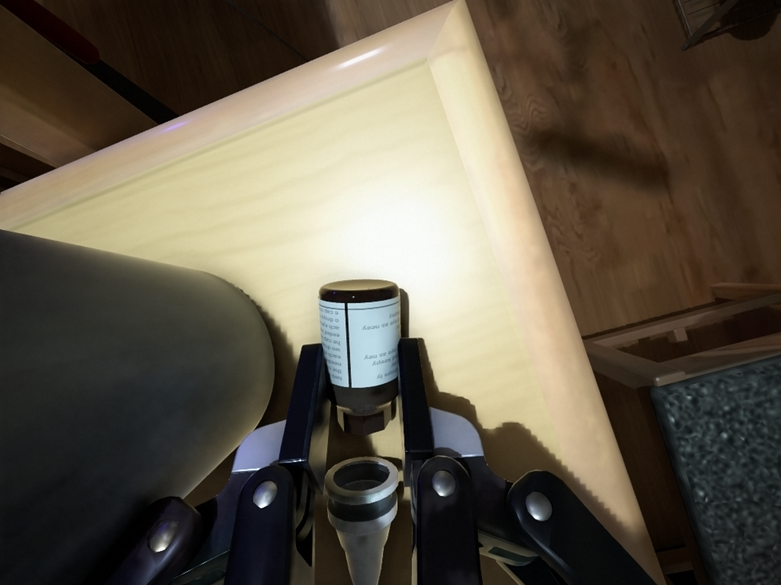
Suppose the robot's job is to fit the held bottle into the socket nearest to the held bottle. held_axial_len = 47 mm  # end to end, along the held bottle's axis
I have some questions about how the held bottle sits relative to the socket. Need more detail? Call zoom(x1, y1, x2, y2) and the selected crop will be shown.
zoom(190, 230, 520, 560)
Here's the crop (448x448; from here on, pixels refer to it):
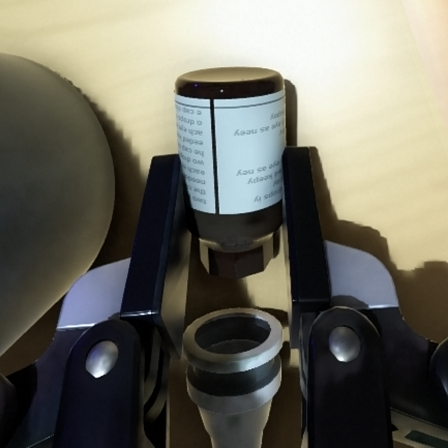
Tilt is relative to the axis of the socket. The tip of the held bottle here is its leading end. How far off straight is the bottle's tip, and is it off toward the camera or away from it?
11°, away from the camera
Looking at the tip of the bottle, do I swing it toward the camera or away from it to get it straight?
Toward
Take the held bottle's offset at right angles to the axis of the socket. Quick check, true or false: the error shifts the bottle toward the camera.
False
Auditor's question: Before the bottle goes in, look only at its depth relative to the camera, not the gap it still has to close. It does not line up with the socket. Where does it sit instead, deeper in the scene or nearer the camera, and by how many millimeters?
Deeper in the scene, 2.7 mm
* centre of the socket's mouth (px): (232, 331)
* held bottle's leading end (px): (237, 257)
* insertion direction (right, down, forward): [0.04, 1.00, -0.01]
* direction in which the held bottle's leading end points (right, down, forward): [0.03, 0.98, 0.18]
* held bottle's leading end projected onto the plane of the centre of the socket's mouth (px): (240, 325)
